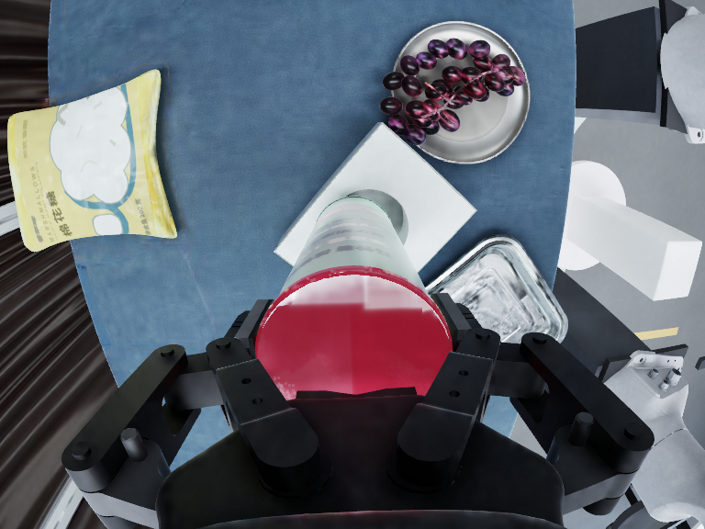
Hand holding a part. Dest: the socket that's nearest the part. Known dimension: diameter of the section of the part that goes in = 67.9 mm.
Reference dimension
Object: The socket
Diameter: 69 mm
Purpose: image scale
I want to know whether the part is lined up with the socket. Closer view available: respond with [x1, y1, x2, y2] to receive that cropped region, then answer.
[60, 20, 490, 450]
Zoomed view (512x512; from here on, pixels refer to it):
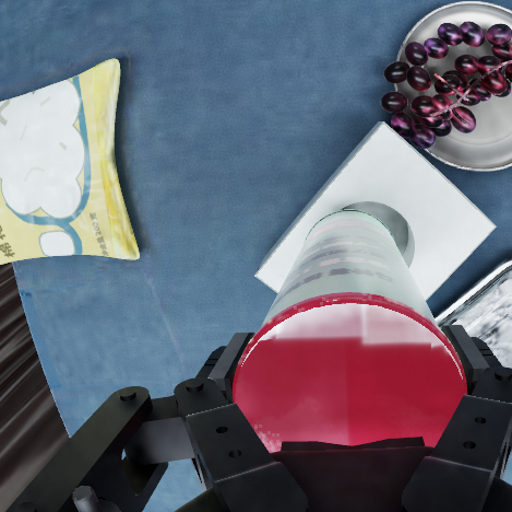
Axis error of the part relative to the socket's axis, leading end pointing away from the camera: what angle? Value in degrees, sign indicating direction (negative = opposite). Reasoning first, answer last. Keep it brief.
If it were straight, the part would be seen about 18° from end-on
It's seen about 13° from end-on
Its back end leans 18 - 13 = 5° towards the camera, so its leading end points away from the camera
=> 5
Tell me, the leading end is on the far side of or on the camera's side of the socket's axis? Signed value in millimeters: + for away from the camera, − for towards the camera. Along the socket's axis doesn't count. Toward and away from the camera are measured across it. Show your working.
Leading end at (349, 256), socket at (367, 248)
Gap along the axis ≈ 3.8 mm
Pushed straight in, it lands at (349, 254)
Its miss has a component of 4.7 px away from the camera
Scale that way ≈ 1.33 px/mm
Offset = 4.7 / 1.33 = 3.5 mm
=> 3.5
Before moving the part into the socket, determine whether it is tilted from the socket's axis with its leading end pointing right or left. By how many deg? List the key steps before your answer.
Leading end at (349, 256)
50 mm back along its center line: (349, 274)
If it were straight, that would be at (350, 281)
The difference has a component of 0.0 px right
At about 1.65 px/mm, that's 0.0 / 1.65 = 0.0 mm
Its back end leans asin(0.0 / 50) = 0° that way
=> 0°
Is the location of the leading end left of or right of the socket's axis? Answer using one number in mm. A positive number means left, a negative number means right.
13.2
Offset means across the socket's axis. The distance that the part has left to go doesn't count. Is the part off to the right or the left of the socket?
It's off to the left.
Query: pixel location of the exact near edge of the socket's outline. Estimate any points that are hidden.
(363, 201)
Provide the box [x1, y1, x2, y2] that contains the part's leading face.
[302, 209, 397, 301]
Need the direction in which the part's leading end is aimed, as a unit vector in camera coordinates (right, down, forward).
[0.00, -0.30, 0.96]
